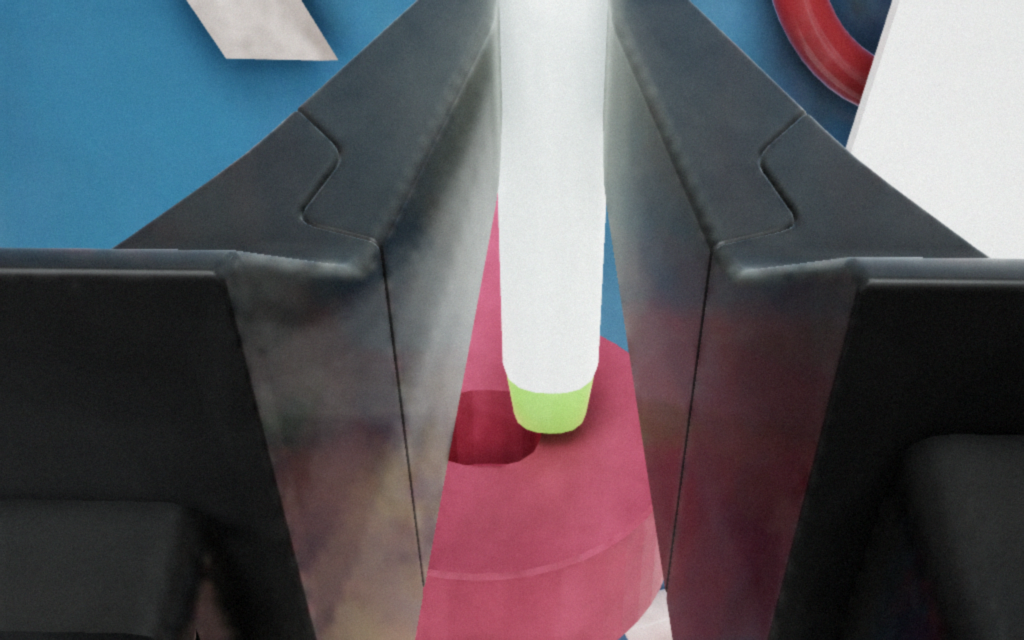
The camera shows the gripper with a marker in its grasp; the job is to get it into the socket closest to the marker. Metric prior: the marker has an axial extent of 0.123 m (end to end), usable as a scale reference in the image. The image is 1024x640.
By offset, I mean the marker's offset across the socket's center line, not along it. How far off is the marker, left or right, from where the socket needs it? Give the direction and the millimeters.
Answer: 8.2 mm right
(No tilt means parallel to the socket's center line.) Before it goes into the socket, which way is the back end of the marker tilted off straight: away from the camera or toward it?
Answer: The back end is tilted 9° toward the camera.
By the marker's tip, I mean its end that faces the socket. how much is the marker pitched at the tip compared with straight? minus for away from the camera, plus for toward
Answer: -9°
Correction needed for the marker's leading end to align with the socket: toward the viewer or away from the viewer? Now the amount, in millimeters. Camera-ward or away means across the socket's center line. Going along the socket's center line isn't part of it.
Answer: 0.3 mm away
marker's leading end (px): (549, 409)
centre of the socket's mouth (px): (485, 426)
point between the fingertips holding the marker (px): (542, 15)
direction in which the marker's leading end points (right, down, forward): [0.02, 0.69, 0.72]
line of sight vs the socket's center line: 47°
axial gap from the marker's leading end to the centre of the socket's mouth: 3.0 mm
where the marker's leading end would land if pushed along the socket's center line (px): (549, 427)
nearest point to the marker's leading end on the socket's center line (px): (485, 409)
